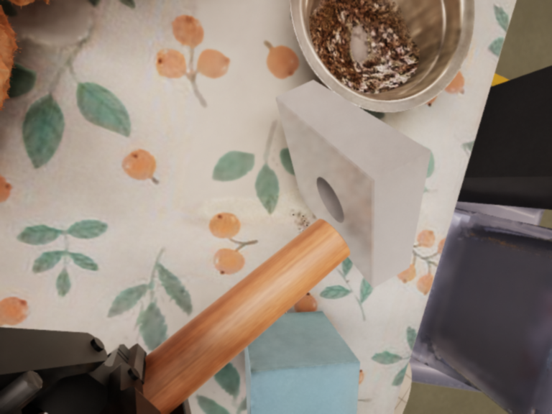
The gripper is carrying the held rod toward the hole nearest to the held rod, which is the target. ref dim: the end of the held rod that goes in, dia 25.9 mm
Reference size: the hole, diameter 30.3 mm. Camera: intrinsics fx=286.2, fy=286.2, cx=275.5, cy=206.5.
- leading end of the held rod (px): (334, 236)
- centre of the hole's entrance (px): (329, 200)
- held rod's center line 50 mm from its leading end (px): (261, 297)
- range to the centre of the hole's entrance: 17.3 cm
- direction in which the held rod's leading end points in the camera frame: [0.78, -0.61, 0.15]
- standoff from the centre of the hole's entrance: 11 mm
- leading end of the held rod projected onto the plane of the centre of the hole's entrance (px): (351, 226)
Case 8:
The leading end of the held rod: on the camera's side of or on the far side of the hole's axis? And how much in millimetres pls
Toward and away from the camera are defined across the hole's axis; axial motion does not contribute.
camera's side, 12 mm
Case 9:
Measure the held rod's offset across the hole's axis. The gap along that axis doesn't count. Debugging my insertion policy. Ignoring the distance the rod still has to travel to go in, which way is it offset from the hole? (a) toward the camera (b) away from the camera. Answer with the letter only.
a
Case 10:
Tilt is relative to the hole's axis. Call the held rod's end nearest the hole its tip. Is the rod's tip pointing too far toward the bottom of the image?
No
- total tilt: 11°
